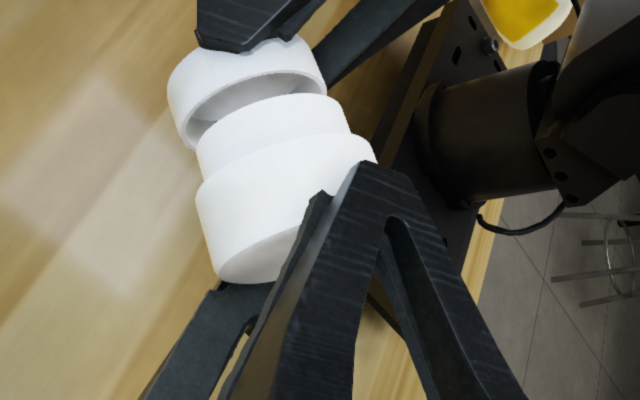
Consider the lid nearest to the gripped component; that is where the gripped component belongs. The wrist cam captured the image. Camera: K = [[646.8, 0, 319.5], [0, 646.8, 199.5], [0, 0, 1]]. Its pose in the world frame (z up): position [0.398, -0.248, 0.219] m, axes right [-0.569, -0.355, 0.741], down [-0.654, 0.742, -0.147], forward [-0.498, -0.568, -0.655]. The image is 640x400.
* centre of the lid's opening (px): (255, 116)
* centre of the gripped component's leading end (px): (270, 135)
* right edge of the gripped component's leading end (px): (342, 111)
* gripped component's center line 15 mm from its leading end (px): (294, 206)
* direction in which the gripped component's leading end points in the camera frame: [-0.31, -0.90, 0.31]
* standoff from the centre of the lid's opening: 12.7 mm
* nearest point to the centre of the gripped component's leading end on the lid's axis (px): (274, 166)
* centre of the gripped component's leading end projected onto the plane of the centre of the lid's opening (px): (249, 80)
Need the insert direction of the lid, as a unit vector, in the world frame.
[0.61, -0.72, -0.35]
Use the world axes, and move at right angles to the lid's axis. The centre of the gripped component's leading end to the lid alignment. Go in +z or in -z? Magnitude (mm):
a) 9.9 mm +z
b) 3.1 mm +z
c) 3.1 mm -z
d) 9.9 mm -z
d
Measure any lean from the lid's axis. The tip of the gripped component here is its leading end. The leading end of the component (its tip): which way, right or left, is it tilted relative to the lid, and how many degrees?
Right, 2°
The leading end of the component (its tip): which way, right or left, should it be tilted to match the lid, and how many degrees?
Left, 2°
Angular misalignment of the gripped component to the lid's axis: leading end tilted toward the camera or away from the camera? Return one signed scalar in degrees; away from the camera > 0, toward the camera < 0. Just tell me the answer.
-1
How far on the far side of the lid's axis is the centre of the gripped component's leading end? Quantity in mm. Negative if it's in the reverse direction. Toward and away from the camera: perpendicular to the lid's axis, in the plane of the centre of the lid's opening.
-14.5
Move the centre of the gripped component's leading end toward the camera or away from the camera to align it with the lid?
away
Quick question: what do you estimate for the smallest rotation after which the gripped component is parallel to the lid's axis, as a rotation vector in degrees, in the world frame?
[2, 2, 0]
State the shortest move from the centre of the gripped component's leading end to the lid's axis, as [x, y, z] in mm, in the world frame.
[-10.1, -3.7, -9.9]
